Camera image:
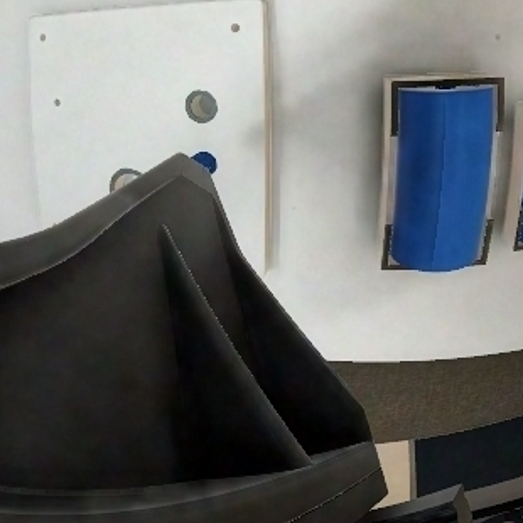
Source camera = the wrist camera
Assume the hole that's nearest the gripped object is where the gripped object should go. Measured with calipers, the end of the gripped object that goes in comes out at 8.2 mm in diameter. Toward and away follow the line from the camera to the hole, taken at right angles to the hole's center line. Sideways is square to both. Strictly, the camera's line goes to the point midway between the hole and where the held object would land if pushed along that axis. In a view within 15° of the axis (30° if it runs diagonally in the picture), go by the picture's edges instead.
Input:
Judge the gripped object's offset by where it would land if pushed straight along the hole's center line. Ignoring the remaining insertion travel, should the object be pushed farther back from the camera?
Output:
Yes.

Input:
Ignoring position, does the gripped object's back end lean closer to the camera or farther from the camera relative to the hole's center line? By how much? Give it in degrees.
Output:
Unclear from this view: probably between 20 degrees closer and 29 degrees farther. A closer look or another angle would help.
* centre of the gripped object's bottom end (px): (205, 163)
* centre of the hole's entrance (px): (200, 106)
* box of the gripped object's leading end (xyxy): [192, 150, 217, 175]
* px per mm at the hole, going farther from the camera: 2.5
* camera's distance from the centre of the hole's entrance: 15.4 cm
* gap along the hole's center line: 23.8 mm
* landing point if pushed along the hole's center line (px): (226, 147)
